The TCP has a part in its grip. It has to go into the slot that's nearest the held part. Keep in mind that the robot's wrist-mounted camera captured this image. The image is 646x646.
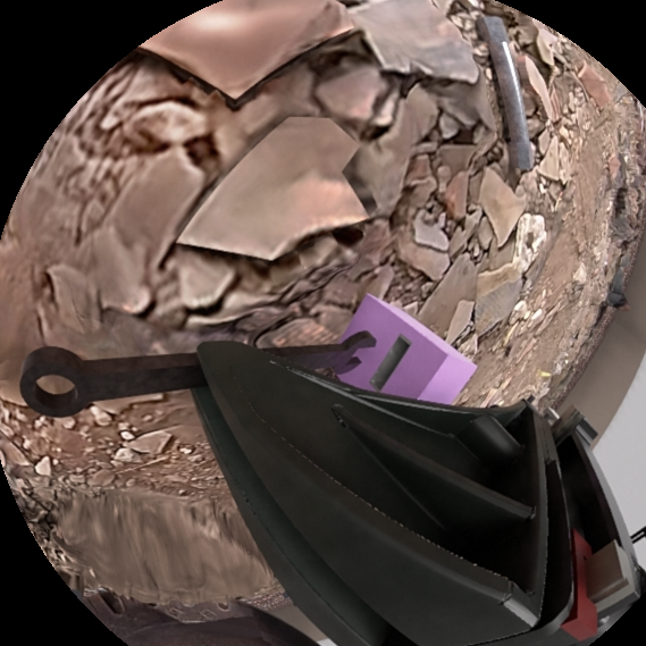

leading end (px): (365, 351)
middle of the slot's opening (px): (389, 363)
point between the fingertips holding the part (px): (237, 359)
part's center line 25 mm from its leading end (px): (330, 355)
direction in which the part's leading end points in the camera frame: [0.56, -0.05, 0.83]
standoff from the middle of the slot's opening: 0.0152 m
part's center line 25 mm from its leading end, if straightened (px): (322, 340)
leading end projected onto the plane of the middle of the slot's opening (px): (386, 357)
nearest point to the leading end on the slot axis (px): (368, 358)

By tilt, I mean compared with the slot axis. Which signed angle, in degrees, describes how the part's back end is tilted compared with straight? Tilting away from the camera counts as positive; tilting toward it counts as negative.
-15°

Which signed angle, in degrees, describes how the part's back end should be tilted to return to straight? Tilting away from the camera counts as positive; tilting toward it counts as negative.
+15°

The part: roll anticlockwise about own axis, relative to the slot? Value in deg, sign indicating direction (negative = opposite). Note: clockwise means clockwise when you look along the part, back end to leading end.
-11

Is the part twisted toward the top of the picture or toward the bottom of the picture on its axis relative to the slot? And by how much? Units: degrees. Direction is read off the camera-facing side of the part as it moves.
down, 11 degrees

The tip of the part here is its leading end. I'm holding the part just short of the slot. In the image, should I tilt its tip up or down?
Down

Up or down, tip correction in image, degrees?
Down 12°

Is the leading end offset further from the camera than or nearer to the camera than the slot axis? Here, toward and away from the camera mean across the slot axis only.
further

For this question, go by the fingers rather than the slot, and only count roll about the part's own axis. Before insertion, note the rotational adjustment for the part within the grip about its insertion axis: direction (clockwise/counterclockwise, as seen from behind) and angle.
Counterclockwise, 5°
